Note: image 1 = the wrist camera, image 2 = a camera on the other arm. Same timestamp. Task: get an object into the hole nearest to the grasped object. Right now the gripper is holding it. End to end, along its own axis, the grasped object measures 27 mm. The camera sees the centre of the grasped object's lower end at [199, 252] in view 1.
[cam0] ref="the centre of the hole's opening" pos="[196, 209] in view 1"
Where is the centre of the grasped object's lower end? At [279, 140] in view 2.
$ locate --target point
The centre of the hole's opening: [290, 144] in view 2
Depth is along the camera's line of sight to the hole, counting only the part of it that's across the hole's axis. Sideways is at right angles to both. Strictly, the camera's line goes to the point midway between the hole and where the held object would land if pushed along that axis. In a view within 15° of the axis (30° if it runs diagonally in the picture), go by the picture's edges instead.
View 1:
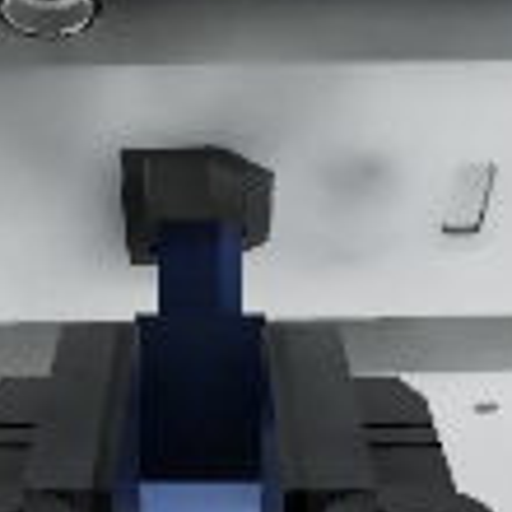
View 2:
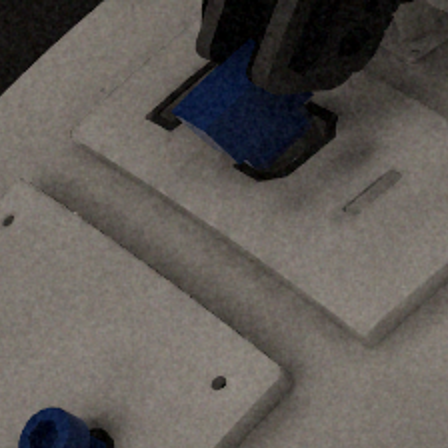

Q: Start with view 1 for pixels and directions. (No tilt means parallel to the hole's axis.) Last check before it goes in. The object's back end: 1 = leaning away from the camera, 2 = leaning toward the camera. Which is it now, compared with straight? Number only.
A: 1
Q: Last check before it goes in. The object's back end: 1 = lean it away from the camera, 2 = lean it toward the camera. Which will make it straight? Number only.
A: 2
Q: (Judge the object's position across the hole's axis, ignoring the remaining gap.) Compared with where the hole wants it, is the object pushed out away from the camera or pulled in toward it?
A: Pushed out
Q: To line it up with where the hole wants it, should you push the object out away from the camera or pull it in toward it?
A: Pull in
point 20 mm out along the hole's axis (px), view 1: [199, 391]
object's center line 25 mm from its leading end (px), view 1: [200, 495]
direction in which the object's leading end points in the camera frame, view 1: [0.00, -0.90, 0.43]
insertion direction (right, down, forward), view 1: [-0.02, -0.85, 0.53]
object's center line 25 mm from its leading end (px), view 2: [229, 87]
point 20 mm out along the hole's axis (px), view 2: [261, 95]
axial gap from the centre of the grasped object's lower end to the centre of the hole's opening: 4.0 mm
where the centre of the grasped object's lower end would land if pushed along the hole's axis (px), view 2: [285, 149]
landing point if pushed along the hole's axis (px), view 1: [199, 217]
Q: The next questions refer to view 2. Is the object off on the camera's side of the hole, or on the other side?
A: the camera's side
